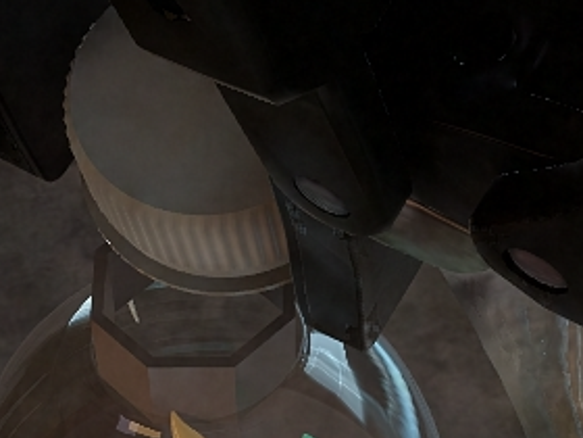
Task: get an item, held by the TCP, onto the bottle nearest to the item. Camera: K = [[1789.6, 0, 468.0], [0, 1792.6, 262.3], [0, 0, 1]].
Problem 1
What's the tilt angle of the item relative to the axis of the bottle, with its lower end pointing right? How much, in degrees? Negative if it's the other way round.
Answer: 6.5

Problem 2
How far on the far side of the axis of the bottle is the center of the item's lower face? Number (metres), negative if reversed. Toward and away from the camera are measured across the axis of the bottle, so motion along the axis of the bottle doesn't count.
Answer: -0.0020

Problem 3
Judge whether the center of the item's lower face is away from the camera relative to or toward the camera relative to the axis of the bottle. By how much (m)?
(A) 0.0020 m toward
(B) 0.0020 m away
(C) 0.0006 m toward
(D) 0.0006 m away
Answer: A

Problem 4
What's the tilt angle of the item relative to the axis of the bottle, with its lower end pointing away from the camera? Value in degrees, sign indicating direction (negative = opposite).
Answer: 13.5

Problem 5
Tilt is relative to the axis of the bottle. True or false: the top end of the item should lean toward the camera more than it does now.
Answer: False

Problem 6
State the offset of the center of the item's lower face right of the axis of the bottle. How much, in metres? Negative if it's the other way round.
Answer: 0.0047

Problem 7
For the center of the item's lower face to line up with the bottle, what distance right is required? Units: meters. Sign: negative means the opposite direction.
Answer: -0.0047
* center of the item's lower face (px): (232, 157)
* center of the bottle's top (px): (194, 283)
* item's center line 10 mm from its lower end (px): (219, 112)
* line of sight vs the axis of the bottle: 35.7°
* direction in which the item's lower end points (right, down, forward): [0.00, 0.38, 0.93]
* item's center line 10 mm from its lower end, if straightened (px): (229, 92)
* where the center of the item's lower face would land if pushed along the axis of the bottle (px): (237, 295)
